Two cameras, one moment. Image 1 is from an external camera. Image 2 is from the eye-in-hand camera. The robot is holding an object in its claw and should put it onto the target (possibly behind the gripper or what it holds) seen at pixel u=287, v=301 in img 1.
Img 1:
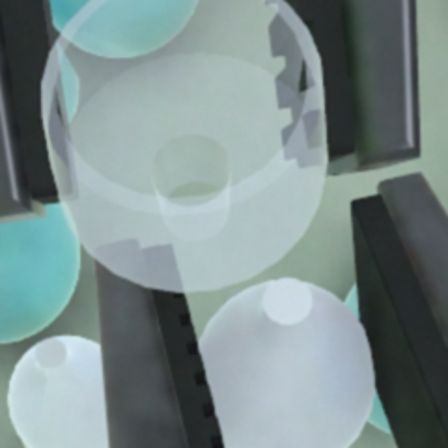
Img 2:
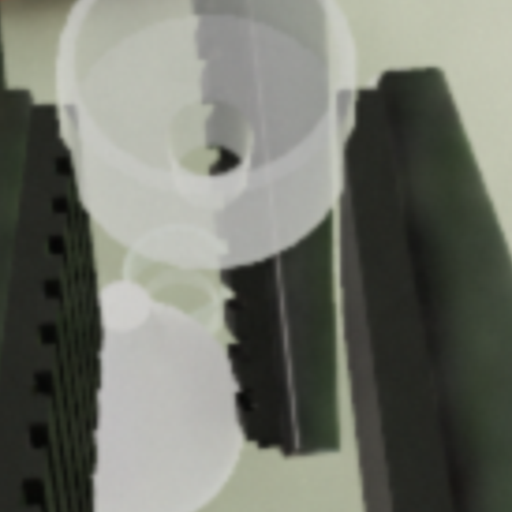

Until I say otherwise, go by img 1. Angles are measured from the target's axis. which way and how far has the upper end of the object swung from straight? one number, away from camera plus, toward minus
+5°
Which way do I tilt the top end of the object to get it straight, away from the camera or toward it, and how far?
Toward the camera, 5 degrees
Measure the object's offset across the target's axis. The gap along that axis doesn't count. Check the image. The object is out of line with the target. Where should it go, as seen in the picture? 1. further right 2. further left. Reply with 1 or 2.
1
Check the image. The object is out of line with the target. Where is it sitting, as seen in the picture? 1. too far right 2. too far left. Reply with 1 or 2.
2
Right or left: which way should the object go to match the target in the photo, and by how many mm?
Right, 8 mm
